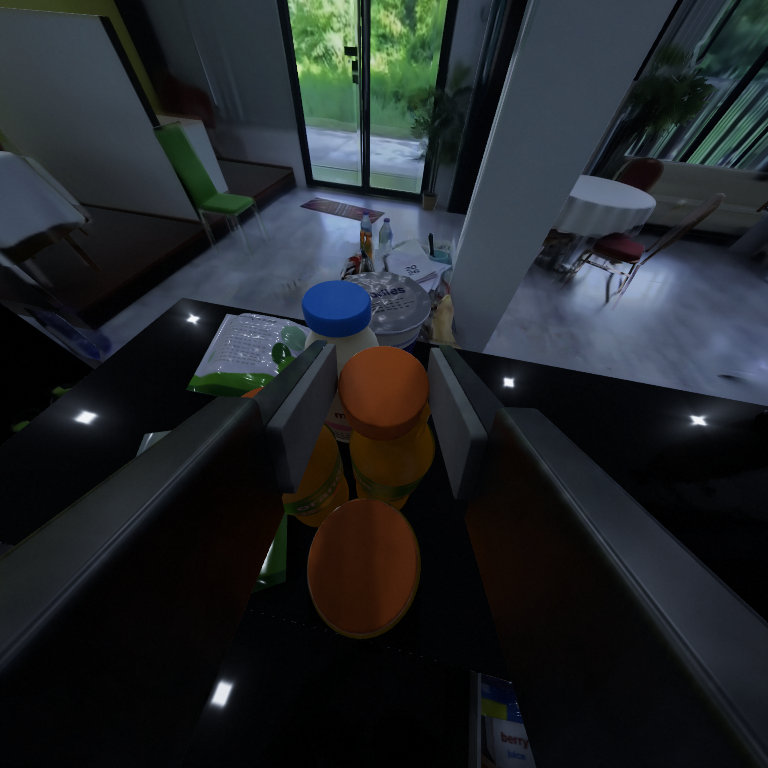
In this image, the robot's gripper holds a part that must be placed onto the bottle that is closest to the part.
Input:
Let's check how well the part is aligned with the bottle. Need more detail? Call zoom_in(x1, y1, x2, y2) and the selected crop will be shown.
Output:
zoom_in(300, 290, 500, 490)
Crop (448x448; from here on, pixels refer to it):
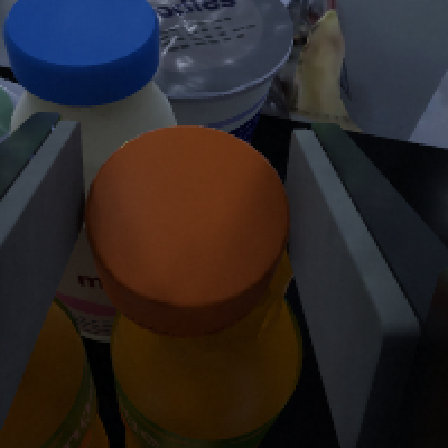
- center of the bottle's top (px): (224, 257)
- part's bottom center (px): (185, 250)
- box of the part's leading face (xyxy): [96, 173, 273, 339]
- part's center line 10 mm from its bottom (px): (186, 227)
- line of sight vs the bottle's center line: 32°
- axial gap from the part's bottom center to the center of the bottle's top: 5 mm
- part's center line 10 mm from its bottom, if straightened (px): (188, 218)
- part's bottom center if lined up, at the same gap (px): (227, 243)
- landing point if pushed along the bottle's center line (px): (183, 264)
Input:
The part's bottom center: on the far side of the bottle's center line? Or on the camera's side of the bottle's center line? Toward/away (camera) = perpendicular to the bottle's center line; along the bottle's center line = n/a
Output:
camera's side
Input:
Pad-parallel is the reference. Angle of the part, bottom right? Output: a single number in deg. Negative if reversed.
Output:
-1
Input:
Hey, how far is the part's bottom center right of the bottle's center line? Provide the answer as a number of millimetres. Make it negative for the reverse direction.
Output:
-7
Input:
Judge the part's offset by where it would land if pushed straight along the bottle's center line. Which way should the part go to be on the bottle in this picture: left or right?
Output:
right
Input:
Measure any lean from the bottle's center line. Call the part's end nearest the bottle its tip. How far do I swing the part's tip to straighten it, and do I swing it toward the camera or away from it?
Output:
10°, toward the camera
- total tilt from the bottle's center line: 10°
